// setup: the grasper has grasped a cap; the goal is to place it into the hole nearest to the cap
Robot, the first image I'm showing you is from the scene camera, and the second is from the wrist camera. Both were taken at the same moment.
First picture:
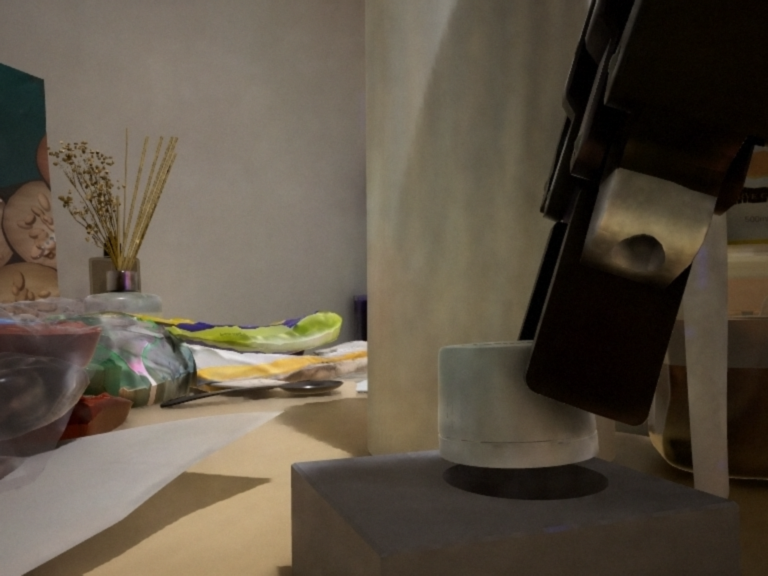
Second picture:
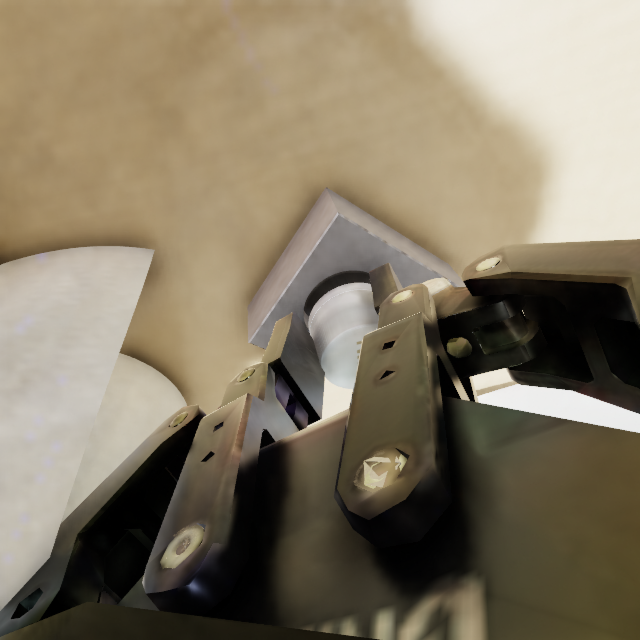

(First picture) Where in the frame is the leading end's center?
(517, 450)
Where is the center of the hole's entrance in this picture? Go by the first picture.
(523, 476)
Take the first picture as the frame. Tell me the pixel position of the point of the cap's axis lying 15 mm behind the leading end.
(512, 376)
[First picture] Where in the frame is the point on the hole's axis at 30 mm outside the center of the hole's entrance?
(520, 328)
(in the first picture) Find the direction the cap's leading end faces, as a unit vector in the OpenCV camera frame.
[0.06, 1.00, -0.05]
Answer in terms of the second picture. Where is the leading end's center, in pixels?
(351, 319)
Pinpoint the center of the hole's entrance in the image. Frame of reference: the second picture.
(346, 309)
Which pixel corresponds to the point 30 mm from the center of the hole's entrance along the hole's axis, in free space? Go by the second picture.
(365, 360)
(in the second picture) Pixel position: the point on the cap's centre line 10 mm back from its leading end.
(357, 336)
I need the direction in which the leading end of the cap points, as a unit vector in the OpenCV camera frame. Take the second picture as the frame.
[-0.15, -0.61, 0.78]
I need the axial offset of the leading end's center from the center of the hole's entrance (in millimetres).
5.2
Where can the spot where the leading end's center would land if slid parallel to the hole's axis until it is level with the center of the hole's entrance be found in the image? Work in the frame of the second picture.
(348, 311)
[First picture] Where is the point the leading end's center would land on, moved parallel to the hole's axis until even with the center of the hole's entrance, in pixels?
(518, 476)
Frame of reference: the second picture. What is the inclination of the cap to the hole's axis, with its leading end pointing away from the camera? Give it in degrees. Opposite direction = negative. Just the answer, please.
-3
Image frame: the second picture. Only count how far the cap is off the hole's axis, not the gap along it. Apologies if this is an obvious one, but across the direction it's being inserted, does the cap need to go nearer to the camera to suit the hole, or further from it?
nearer
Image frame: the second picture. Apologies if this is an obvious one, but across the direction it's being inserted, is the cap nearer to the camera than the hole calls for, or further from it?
further
